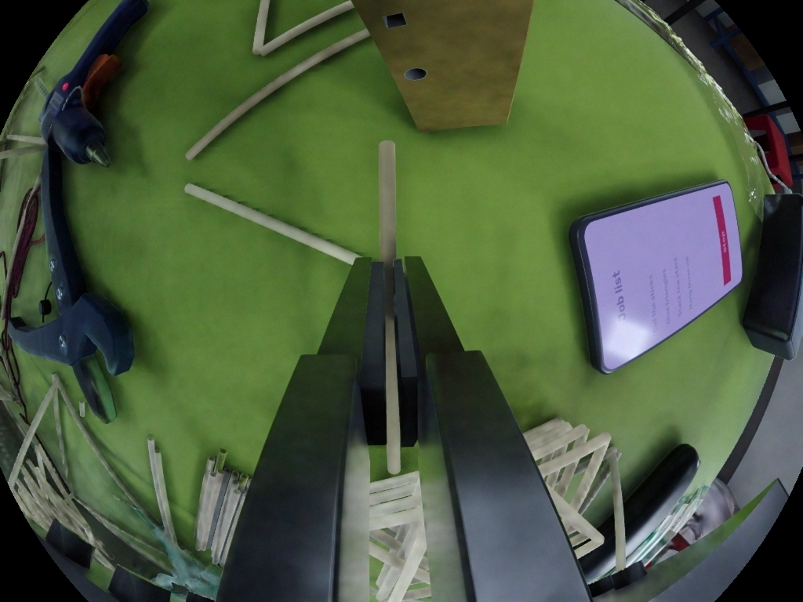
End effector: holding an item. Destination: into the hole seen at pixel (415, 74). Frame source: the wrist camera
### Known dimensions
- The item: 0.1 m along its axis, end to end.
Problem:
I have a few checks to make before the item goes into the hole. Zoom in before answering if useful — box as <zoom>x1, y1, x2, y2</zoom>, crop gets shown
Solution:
<zoom>250, 30, 490, 270</zoom>
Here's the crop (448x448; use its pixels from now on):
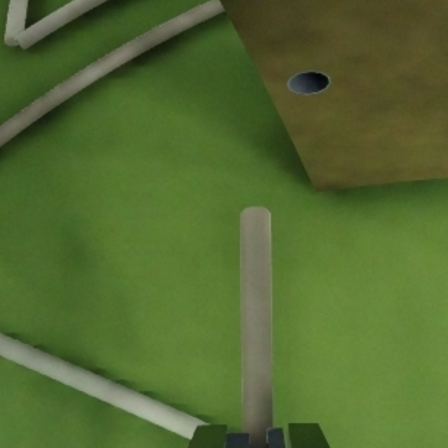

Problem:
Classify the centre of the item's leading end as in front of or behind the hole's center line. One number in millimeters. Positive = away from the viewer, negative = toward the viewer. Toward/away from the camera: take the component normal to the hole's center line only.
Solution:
4.0

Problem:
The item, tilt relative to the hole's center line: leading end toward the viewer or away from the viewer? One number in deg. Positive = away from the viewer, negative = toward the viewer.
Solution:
-3.0

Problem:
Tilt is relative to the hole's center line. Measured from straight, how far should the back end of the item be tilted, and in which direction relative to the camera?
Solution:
3.0°, toward the camera

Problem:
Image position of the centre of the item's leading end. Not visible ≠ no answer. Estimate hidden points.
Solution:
(255, 210)

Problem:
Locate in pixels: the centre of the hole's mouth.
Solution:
(308, 83)

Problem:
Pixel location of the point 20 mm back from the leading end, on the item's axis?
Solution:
(256, 349)

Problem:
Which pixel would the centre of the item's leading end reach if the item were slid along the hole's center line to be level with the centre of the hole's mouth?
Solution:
(244, 104)

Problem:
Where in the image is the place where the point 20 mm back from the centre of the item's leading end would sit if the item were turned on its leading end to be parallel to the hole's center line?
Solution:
(269, 347)

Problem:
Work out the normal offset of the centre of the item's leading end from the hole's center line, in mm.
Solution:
10.3 mm
